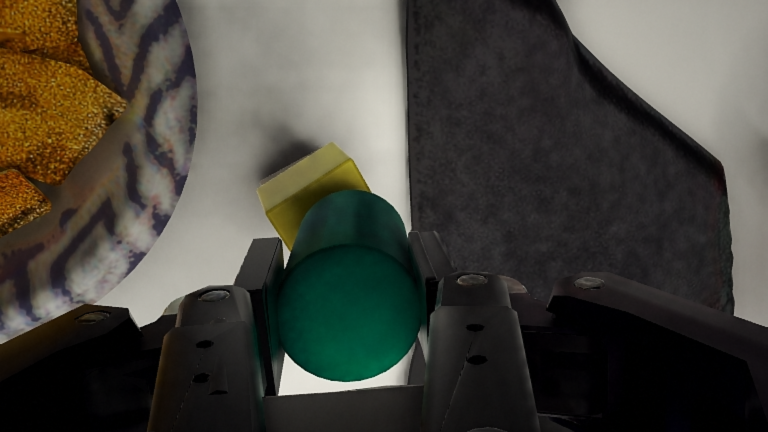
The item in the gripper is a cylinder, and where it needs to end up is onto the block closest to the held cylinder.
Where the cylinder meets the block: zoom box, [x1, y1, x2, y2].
[160, 30, 490, 360]
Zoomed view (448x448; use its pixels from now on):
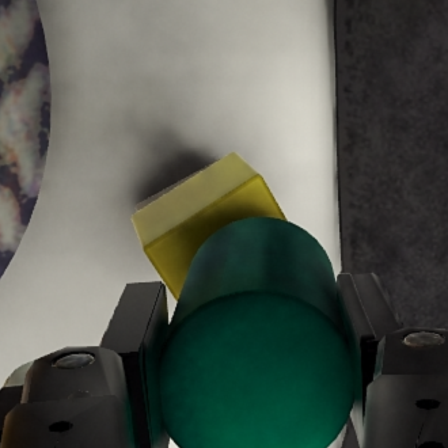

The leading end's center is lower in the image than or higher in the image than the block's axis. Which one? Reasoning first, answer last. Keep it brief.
Leading end at (260, 287), block at (235, 265)
Gap along the axis ≈ 11.7 mm
Pushed straight on, it lands at (247, 272)
Its miss has a component of 7.5 px toward the bottom of the picture
Scale that way ≈ 4.43 px/mm
Offset = 7.5 / 4.43 = 1.7 mm
Answer: lower

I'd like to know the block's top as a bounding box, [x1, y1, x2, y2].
[141, 172, 323, 355]

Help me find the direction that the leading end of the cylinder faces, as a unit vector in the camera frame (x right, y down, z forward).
[-0.04, -0.25, 0.97]

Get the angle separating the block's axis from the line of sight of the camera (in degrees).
20°

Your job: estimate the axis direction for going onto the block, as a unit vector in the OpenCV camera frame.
[-0.29, -0.26, 0.92]

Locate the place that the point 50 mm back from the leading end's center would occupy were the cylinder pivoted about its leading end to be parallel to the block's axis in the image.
(339, 379)
